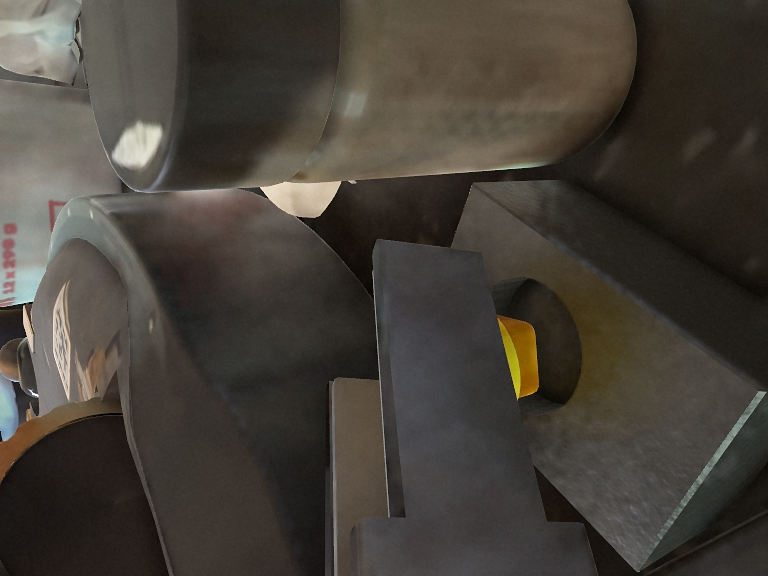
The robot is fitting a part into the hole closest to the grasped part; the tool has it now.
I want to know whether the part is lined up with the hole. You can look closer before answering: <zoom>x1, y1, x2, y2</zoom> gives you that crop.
<zoom>400, 180, 700, 480</zoom>
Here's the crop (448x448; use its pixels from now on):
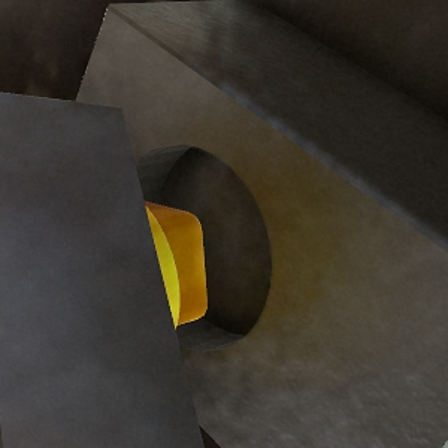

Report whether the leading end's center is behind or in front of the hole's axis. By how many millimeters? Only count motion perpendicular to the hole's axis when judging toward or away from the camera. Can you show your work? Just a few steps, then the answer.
Leading end at [171, 256], hole at [184, 248]
Gap along the axis ≈ 2.5 mm
Pushed straight in, it lands at [183, 253]
Its miss has a component of 2.2 px away from the viewer
Scale that way ≈ 5.21 px/mm
Offset = 2.2 / 5.21 = 0.4 mm
Final answer: 0.4 mm behind

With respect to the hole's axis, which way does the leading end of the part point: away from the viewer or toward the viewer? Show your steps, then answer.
If it were straight, the part would be seen about 44° from end-on
It's seen about 55° from end-on
Its back end leans 55 - 44 = 11° away from the viewer, so its leading end points toward the viewer
Final answer: toward
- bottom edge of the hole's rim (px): [213, 351]
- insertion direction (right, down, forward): [0.80, -0.12, 0.59]
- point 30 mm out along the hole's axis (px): [20, 289]
